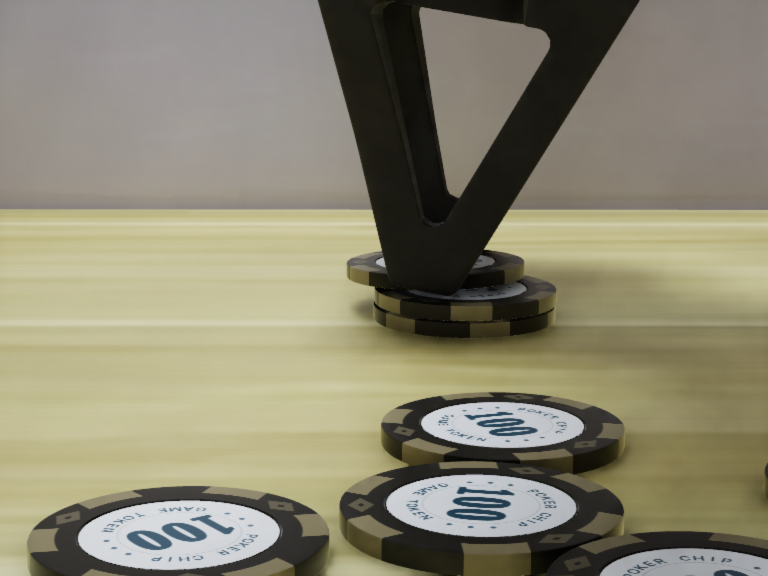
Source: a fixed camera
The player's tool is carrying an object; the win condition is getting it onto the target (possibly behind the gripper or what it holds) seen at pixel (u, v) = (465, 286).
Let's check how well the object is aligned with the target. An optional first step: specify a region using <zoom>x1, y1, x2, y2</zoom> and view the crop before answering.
<zoom>220, 180, 590, 550</zoom>
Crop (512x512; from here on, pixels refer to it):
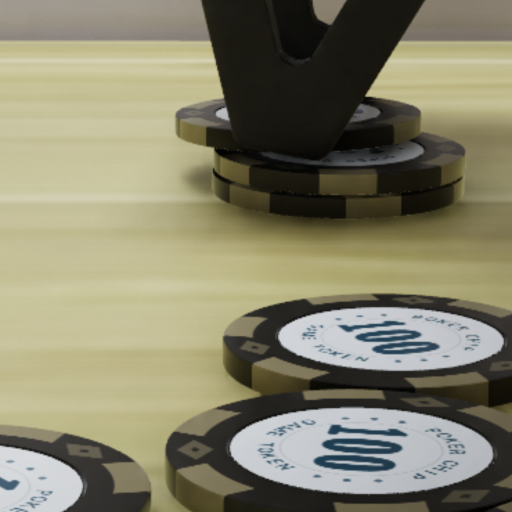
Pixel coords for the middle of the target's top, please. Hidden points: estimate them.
[339, 147]
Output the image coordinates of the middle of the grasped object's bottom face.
[298, 131]
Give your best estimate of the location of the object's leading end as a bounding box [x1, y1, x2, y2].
[175, 112, 421, 153]
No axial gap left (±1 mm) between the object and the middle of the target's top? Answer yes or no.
Yes
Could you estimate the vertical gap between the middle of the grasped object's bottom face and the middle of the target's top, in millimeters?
0.8 mm
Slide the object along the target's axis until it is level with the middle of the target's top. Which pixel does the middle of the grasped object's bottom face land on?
[298, 136]
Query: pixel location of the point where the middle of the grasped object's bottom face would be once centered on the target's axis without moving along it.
[339, 142]
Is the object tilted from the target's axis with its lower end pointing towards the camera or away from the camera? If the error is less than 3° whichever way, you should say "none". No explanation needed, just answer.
none
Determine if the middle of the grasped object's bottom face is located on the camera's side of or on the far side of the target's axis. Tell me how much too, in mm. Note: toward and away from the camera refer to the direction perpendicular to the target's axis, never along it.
Far side, 8.8 mm
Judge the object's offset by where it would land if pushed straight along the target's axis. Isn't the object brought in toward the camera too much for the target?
No
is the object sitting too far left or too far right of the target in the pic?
too far left
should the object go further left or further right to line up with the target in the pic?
further right
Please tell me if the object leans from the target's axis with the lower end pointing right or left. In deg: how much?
Right, 1°
